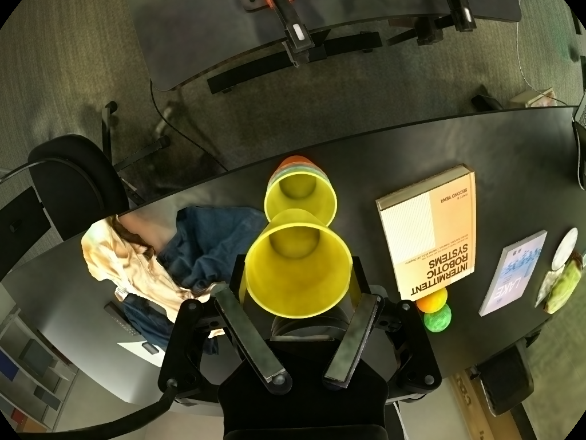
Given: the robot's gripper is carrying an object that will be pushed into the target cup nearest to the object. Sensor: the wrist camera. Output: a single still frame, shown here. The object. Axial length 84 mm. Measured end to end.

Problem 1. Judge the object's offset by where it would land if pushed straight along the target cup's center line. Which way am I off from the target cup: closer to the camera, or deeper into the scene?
Deeper into the scene.
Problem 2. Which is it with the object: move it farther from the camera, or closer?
Move it closer to the camera, 19.5 mm.
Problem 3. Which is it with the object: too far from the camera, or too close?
Too far from the camera, 19.5 mm.
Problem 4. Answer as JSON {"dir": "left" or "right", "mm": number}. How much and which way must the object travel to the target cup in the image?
{"dir": "right", "mm": 9.2}
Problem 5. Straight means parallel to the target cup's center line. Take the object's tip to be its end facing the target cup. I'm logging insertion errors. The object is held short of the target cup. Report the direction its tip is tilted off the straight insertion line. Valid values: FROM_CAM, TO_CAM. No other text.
FROM_CAM
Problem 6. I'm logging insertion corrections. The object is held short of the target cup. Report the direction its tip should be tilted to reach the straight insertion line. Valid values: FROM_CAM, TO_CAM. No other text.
TO_CAM
